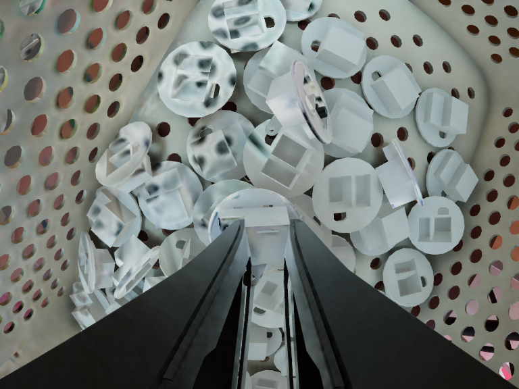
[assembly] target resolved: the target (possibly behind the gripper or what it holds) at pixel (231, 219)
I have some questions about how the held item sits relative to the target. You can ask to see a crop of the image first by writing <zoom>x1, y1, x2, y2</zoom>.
<zoom>140, 130, 370, 360</zoom>
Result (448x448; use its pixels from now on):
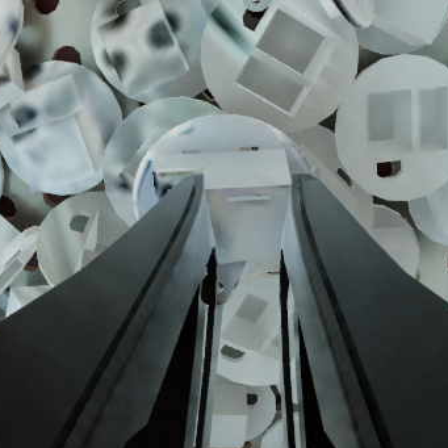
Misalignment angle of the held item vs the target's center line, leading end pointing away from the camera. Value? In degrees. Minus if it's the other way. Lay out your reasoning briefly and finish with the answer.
If it were straight, the held item would be seen about 19° from end-on
It's seen about 29° from end-on
Its rear end leans 29 - 19 = 10° away from the camera, so its leading end points toward the camera
Answer: -10
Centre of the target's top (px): (178, 174)
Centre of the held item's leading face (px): (224, 196)
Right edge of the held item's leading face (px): (311, 203)
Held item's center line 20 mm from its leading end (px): (225, 259)
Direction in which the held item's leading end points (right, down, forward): [-0.03, -0.35, 0.94]
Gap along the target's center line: 14.2 mm
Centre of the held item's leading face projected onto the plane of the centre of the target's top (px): (223, 174)
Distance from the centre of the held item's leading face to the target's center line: 9.5 mm
